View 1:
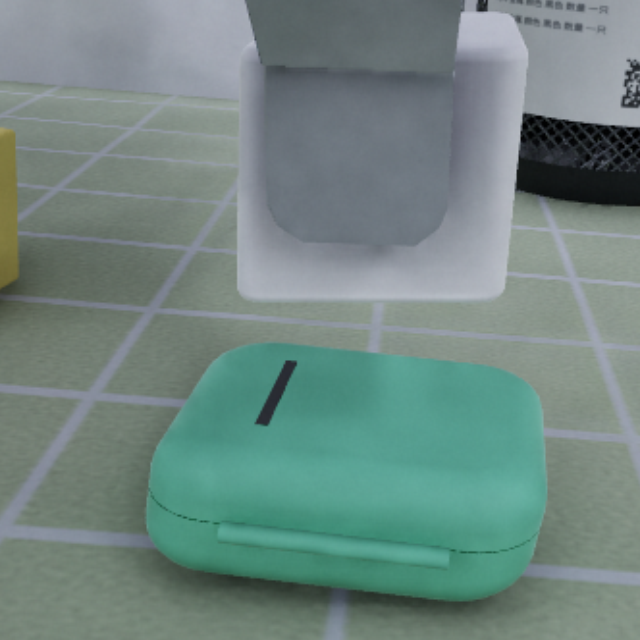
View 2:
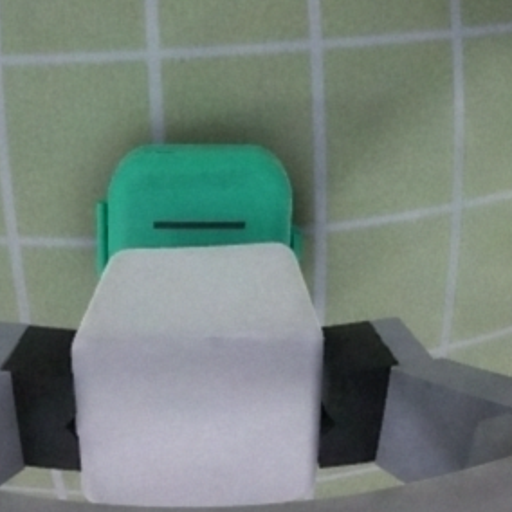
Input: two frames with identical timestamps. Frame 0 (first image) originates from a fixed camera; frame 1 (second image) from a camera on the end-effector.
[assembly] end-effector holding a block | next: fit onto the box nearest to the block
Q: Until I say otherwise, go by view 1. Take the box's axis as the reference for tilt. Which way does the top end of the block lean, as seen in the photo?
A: Left
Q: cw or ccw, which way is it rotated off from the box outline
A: ccw
